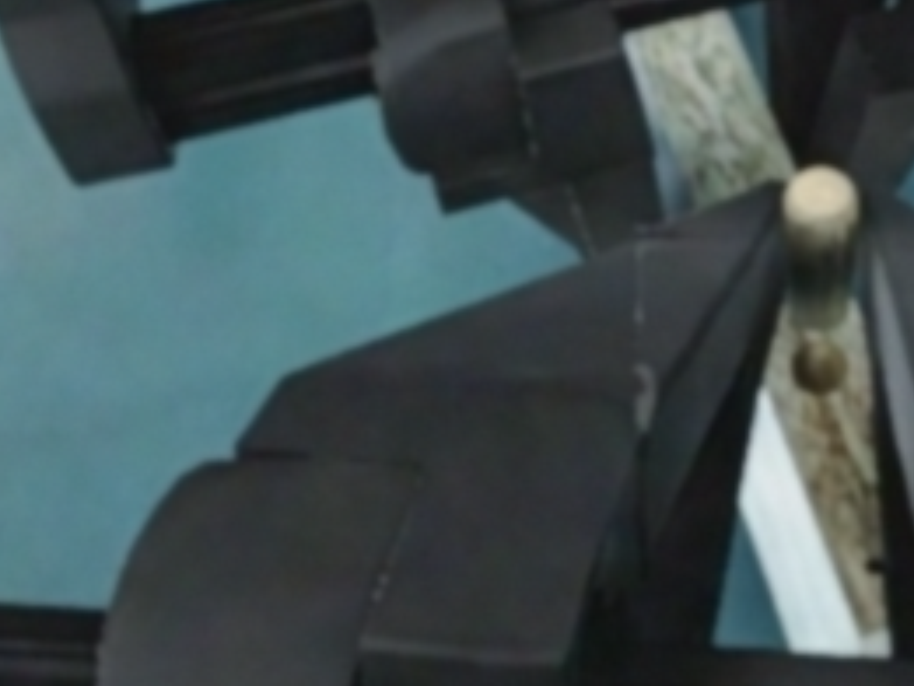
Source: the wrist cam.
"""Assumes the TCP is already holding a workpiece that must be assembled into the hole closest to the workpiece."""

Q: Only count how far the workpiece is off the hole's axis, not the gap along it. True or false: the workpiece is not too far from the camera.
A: True
